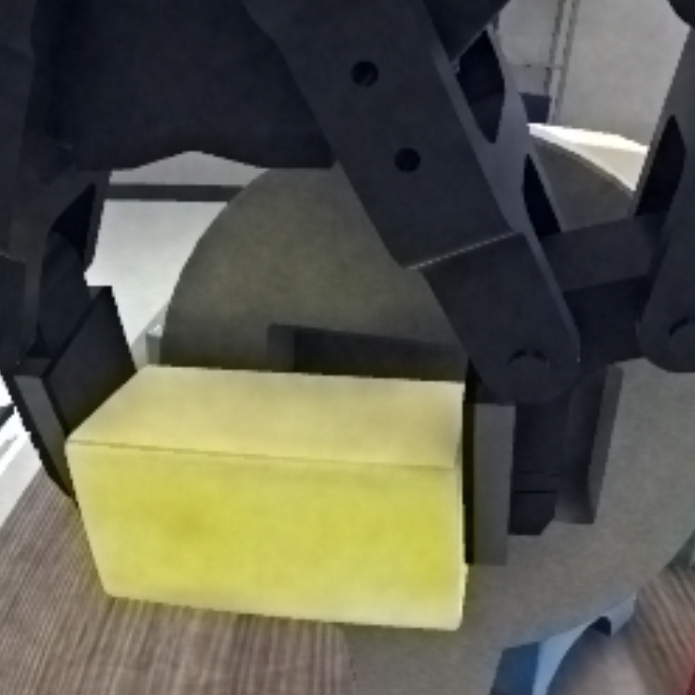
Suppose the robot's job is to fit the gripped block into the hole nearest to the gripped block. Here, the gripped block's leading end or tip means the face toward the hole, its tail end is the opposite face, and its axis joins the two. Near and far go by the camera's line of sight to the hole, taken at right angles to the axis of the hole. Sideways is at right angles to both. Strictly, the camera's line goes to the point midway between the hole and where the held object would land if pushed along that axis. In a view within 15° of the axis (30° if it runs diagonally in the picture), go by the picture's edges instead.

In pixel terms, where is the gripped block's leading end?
[307, 446]
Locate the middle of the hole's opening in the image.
[436, 430]
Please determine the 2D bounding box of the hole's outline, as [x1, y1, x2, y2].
[267, 322, 626, 525]
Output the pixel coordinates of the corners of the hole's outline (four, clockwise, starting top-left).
[267, 322], [626, 366], [594, 525], [270, 488]
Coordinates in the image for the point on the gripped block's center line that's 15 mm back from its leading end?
[285, 492]
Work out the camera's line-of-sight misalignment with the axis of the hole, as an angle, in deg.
28
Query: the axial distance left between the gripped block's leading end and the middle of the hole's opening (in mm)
7.9
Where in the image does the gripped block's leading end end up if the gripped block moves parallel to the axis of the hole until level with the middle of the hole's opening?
[318, 426]
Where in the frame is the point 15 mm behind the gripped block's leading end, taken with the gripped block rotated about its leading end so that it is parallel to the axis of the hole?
[285, 490]
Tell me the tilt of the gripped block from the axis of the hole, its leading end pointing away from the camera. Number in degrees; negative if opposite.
-1
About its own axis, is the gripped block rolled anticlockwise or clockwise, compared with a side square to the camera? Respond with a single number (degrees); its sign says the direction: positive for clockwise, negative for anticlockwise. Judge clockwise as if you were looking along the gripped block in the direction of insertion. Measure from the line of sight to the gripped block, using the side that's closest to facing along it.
-28
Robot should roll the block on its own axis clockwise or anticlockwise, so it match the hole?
clockwise
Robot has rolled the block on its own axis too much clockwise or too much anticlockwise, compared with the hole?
anticlockwise
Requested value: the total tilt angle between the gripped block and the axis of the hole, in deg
1
